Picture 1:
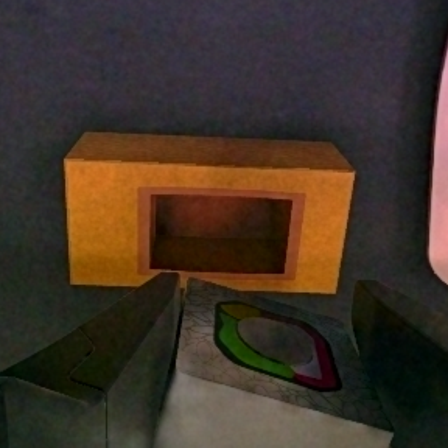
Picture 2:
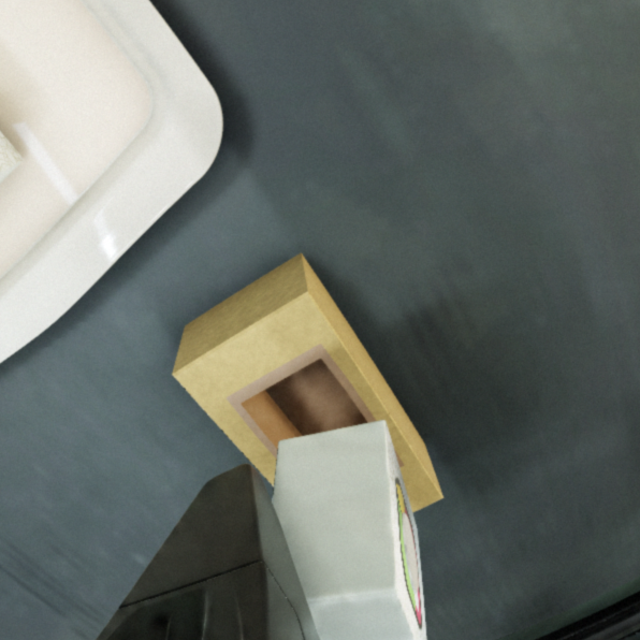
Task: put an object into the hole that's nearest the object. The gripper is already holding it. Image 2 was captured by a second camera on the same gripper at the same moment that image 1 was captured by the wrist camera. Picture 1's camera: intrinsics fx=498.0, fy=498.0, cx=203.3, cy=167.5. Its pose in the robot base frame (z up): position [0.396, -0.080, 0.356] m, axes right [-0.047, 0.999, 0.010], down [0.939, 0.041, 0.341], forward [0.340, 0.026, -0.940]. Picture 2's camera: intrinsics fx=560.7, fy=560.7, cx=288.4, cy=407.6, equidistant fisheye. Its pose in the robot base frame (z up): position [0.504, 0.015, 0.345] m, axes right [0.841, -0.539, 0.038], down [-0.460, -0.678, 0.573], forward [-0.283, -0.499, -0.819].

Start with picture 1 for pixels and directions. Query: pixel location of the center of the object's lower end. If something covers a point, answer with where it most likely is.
[251, 337]
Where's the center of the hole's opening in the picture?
[219, 235]
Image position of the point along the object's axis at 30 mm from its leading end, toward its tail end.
[262, 425]
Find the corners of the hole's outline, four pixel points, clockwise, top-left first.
[150, 193], [293, 198], [284, 275], [149, 270]
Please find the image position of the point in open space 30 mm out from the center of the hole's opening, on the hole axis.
[224, 294]
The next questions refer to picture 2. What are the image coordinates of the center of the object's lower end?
[354, 488]
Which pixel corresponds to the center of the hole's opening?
[320, 433]
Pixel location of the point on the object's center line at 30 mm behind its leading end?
[355, 612]
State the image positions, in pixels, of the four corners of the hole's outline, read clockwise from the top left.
[239, 404], [322, 357], [394, 460], [319, 497]
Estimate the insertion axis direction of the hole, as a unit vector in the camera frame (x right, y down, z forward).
[-0.04, -0.57, 0.82]
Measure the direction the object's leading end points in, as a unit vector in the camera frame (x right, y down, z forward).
[0.06, -0.67, 0.74]
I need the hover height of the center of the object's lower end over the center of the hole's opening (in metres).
0.0336 m
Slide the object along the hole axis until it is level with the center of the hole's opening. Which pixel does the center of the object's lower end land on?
[337, 400]
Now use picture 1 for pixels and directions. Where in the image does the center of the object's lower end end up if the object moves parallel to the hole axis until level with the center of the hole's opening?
[240, 264]
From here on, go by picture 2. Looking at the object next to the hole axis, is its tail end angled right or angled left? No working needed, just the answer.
left
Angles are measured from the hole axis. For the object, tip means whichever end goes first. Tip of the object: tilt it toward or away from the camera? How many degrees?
Away, 6°
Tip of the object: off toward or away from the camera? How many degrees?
Toward, 6°
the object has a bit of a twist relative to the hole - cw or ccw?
cw
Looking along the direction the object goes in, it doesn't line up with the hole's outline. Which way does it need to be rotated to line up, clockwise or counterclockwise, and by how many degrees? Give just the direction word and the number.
counterclockwise 14
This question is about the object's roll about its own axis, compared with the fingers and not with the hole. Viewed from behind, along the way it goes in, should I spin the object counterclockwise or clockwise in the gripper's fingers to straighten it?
counterclockwise
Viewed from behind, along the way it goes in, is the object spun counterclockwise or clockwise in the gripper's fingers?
clockwise
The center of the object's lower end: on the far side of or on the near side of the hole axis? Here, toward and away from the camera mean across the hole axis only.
near side
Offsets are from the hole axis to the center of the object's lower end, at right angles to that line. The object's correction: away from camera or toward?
Away from the camera.
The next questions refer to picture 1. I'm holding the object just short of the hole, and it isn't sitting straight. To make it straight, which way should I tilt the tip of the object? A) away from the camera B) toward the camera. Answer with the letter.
B
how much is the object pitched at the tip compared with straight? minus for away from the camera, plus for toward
-9°
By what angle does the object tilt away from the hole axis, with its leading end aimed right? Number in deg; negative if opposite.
1
